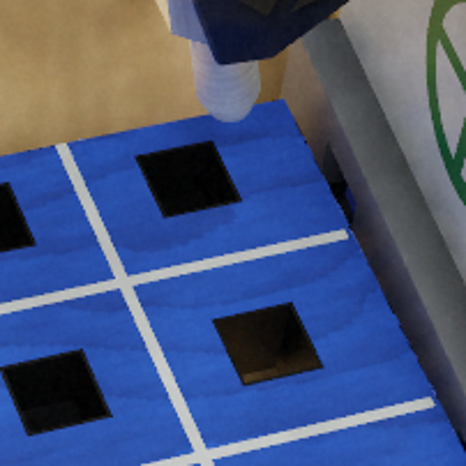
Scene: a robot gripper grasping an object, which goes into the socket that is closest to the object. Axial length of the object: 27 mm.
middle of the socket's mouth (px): [188, 178]
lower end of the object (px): [230, 107]
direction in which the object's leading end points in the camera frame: [0.07, 0.59, 0.80]
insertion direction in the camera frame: [-0.13, 0.63, 0.77]
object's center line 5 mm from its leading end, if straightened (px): [236, 73]
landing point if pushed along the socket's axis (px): [216, 179]
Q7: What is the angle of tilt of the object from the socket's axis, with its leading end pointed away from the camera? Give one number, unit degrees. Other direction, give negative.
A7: 4
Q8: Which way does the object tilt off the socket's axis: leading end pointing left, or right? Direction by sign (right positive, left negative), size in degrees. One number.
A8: 11
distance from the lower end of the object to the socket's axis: 2.9 mm
